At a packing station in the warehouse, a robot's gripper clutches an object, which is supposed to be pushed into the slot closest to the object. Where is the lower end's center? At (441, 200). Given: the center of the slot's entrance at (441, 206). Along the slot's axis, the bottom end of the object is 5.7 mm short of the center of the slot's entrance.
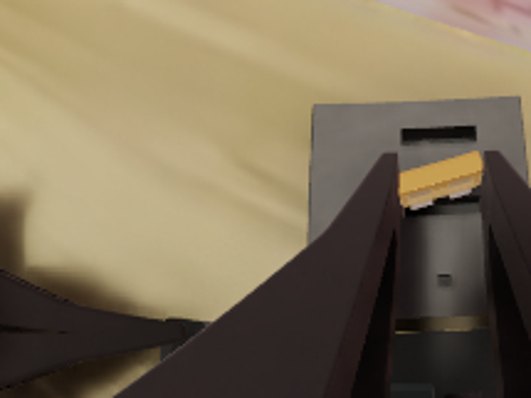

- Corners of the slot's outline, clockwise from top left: (401, 199), (480, 195), (481, 213), (402, 216)
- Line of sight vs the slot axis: 9°
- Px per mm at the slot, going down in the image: 4.0
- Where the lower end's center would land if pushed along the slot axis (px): (441, 204)
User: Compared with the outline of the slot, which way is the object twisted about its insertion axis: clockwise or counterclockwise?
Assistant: It's twisted counterclockwise.
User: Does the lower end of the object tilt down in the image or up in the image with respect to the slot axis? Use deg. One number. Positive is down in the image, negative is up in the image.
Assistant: 9
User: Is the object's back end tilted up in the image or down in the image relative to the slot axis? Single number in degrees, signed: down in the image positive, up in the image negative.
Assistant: -9
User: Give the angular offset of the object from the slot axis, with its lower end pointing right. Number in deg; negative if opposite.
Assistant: 1
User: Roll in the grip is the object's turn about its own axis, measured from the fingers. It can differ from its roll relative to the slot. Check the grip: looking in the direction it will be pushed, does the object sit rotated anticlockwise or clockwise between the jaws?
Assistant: It sits rotated anticlockwise between the jaws.
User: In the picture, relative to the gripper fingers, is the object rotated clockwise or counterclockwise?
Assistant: It's rotated counterclockwise.
